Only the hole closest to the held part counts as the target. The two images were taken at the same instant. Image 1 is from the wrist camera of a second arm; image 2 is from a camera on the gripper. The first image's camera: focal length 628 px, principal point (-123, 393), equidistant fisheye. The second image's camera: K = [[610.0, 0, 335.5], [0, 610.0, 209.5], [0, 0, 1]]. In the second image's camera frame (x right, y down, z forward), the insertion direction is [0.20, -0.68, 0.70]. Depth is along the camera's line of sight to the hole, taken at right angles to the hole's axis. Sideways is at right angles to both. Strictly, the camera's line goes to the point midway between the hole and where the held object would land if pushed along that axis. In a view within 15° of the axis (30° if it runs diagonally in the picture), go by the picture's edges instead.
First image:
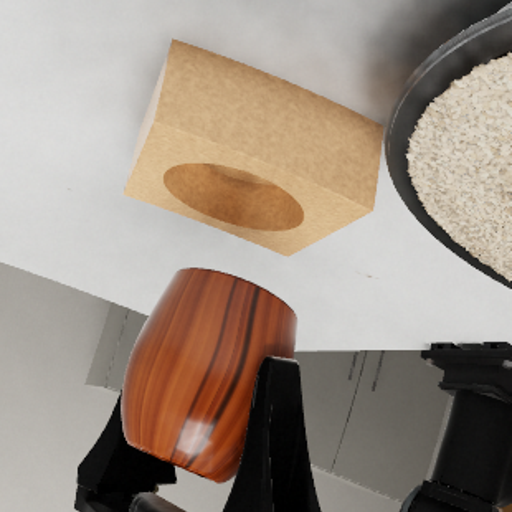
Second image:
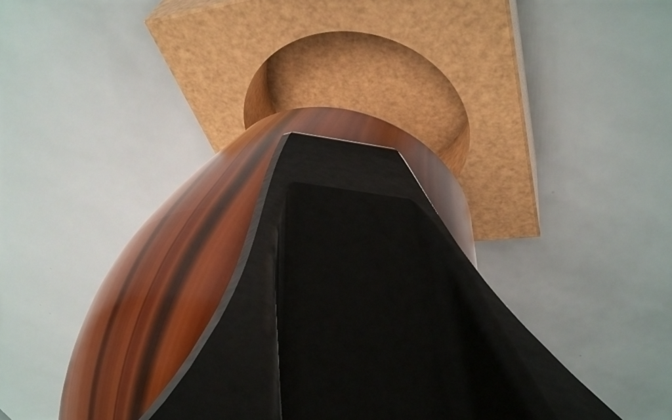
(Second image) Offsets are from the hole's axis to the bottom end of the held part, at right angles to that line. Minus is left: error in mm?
3.1 mm
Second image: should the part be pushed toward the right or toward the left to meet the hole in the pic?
toward the left
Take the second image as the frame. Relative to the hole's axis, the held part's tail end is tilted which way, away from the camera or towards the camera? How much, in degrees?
towards, 1°
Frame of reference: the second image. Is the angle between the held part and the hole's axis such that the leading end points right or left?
right
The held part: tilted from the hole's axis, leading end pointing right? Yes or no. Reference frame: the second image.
yes
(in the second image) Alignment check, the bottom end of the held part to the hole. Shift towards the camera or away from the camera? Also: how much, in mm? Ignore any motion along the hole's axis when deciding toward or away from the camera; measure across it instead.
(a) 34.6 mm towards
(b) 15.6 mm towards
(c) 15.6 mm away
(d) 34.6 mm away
c
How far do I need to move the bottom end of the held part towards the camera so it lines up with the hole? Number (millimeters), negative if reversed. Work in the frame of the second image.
-15.6
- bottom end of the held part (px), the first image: (235, 298)
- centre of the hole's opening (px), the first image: (233, 199)
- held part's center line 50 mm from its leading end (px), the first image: (200, 398)
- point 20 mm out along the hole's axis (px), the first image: (224, 235)
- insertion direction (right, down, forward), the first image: [0.32, -0.94, -0.09]
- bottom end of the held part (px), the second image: (342, 213)
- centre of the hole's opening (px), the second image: (353, 136)
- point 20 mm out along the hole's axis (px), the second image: (342, 176)
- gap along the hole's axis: 50.8 mm
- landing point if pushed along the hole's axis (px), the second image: (373, 100)
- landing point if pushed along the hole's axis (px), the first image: (259, 199)
